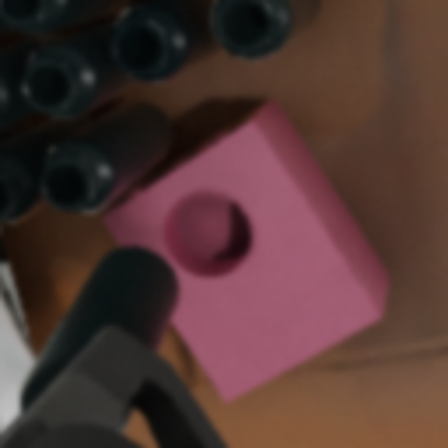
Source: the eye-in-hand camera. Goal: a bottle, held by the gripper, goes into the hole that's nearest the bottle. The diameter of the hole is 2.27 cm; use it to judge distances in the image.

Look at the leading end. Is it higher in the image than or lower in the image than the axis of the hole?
Higher
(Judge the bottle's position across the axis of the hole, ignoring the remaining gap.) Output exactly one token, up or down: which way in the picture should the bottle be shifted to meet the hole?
down
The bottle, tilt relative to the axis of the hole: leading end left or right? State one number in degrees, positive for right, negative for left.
-5
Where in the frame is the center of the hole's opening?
(207, 234)
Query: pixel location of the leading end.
(136, 287)
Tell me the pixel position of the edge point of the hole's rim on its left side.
(163, 230)
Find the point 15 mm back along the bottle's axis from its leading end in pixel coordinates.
(121, 316)
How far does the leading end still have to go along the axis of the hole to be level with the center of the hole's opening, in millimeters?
Unclear at this size: about 45 to 74 mm. A closer look would settle it.
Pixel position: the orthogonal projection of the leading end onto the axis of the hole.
(152, 304)
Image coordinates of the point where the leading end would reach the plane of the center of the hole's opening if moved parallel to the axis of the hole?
(193, 220)
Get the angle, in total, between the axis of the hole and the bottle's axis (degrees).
6°
